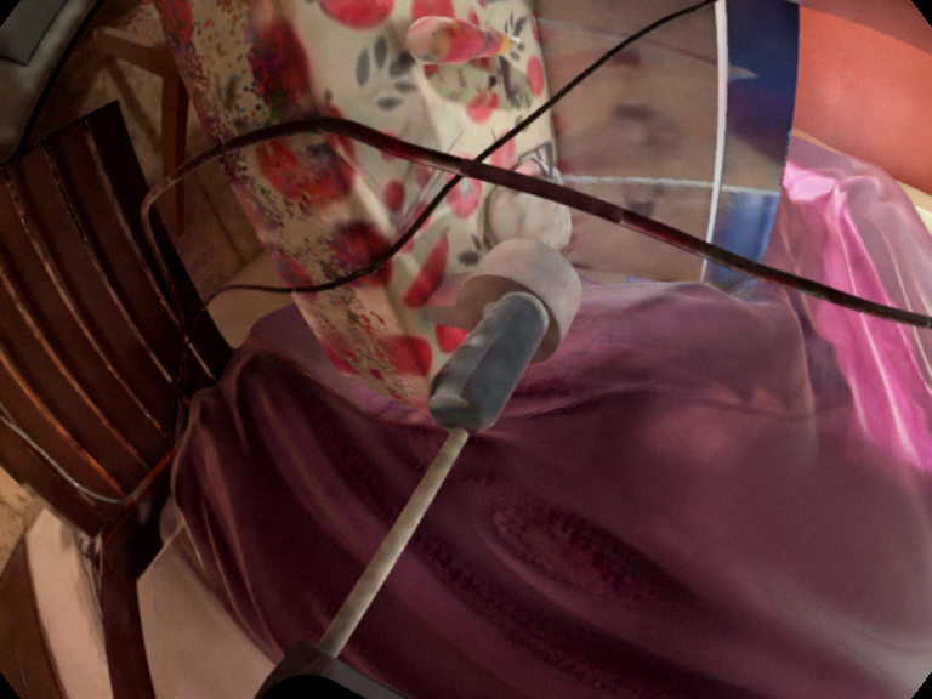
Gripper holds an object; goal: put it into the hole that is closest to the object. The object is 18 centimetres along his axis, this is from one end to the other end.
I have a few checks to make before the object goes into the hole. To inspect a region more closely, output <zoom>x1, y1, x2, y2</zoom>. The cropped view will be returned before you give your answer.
<zoom>400, 210, 710, 520</zoom>
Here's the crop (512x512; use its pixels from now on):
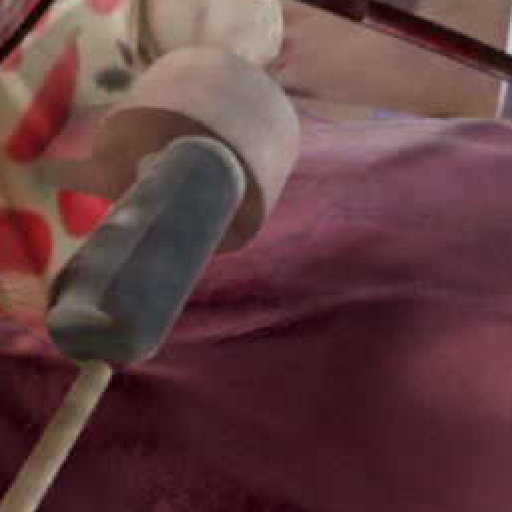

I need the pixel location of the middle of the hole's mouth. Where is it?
(174, 186)

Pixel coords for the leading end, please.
(206, 168)

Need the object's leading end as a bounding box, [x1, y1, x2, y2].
[170, 133, 243, 202]

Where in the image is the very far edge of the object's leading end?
(188, 194)

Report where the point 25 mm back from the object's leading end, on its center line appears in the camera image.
(171, 224)

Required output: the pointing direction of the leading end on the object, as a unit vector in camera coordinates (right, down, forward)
[0.41, -0.54, 0.73]

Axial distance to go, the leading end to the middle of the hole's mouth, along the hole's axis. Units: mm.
5 mm

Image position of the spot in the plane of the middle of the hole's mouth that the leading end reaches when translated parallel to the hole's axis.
(214, 156)

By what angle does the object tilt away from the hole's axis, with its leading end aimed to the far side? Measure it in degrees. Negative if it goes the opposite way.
14

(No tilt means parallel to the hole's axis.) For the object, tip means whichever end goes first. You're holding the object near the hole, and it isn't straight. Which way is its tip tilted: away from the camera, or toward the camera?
away

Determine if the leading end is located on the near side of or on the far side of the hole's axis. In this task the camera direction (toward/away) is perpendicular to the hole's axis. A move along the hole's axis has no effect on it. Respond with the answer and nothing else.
Near side

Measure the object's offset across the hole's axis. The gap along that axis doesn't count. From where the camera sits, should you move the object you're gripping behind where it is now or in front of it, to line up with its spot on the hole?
Behind

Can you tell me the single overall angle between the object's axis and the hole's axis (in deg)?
14
